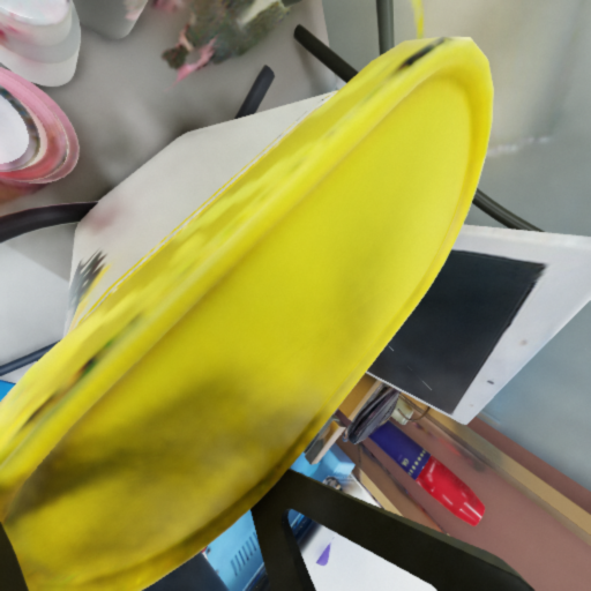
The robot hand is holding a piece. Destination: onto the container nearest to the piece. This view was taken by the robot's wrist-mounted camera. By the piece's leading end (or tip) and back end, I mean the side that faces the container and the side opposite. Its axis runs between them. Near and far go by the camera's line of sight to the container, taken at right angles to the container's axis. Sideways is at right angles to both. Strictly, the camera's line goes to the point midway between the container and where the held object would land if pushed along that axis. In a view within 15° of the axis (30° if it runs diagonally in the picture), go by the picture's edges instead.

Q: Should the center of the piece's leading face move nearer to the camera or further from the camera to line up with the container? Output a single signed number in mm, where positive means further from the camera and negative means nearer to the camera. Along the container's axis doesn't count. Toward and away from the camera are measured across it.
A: 6.9
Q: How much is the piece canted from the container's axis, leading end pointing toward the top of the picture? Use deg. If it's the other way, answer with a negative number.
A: 1
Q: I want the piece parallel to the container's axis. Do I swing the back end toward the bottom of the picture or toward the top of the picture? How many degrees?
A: Up, 1°
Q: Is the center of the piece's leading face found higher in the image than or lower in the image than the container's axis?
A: Lower
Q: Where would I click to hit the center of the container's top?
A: [286, 278]
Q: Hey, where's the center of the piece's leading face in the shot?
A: [313, 312]
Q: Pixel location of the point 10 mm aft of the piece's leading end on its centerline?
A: [337, 328]
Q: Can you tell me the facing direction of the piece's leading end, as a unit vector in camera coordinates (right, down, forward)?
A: [-0.64, -0.43, 0.64]
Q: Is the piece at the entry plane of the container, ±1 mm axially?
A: No
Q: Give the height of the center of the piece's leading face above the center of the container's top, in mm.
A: 24.5 mm
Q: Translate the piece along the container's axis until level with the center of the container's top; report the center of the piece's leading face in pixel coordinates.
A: [269, 282]
